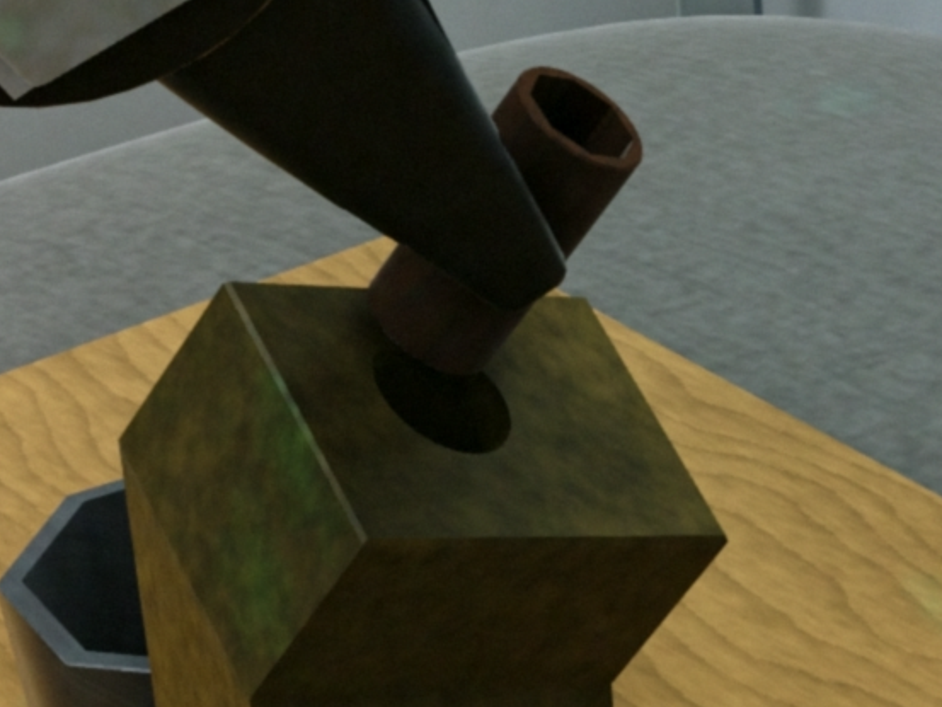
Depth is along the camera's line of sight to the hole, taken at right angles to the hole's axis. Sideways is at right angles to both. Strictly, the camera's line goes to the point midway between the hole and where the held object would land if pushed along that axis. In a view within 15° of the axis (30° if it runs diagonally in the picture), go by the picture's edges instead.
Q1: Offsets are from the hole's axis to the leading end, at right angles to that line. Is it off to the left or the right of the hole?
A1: left

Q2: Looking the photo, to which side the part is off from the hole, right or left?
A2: Left

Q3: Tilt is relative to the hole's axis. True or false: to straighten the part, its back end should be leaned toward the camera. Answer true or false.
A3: true

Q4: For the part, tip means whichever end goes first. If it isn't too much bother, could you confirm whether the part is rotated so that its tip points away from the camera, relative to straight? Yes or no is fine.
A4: No

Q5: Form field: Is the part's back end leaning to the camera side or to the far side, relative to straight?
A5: The back end leans 4° to the far side.

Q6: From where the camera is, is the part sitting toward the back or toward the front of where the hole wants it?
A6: back

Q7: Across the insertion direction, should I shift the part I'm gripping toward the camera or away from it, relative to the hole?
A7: I should shift it toward the camera.
